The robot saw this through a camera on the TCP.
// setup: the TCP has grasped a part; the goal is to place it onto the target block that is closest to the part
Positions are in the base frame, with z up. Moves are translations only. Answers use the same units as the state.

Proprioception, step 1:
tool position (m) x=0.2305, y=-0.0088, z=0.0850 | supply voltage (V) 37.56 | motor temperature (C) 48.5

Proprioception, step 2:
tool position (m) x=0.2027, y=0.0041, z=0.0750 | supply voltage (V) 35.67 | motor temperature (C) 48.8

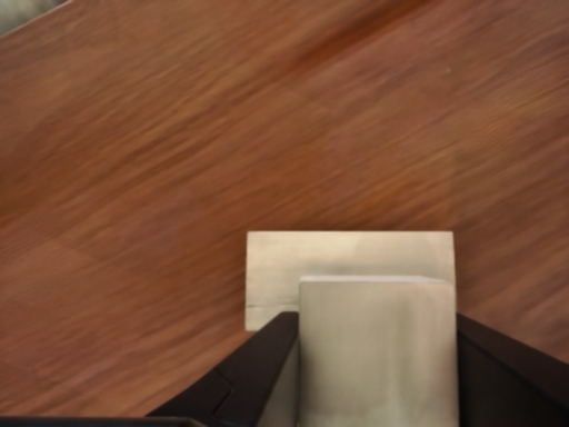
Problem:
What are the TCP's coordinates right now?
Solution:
x=0.2027, y=0.0041, z=0.0750
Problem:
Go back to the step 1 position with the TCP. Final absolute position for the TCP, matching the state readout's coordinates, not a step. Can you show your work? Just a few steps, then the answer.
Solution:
Now at x=0.2027, y=0.0041, z=0.0750
Move by x=0.0278, y=-0.0129, z=0.0100
x: 0.2027 + 0.0278 = 0.2305
y: 0.0041 - 0.0129 = -0.0088
z: 0.0750 + 0.0100 = 0.0850
So: x=0.2305, y=-0.0088, z=0.0850
